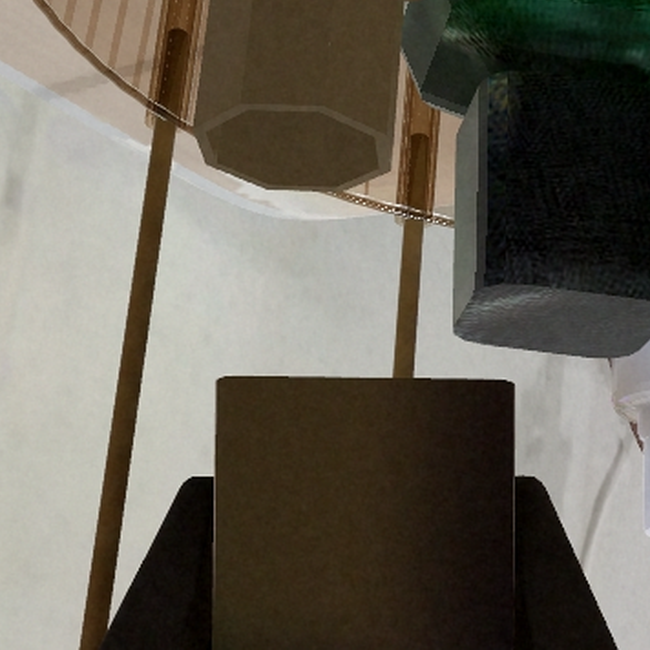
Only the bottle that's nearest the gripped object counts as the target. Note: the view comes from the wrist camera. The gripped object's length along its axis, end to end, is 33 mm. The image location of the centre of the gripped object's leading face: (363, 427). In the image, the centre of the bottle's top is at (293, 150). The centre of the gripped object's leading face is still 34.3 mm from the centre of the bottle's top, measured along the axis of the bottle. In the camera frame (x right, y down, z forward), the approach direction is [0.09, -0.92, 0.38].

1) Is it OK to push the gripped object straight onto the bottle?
No. Tilt the gripped object's back end 3.9° to the left, pivoting on its leading end. Move the gripped object 10.2 mm to the left and 8.9 mm further from the camera. Then slide it straight on.
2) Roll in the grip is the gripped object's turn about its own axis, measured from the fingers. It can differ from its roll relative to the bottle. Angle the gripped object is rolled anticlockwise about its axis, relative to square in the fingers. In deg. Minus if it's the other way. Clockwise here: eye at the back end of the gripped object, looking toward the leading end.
-1.9
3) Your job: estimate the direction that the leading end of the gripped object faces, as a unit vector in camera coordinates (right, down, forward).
[0.02, -0.92, 0.40]
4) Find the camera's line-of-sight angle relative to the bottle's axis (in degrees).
64.0
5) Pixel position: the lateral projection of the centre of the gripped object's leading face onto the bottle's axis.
(262, 441)
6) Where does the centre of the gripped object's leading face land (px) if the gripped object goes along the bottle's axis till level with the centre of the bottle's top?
(387, 122)
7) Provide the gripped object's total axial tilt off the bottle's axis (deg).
4.0
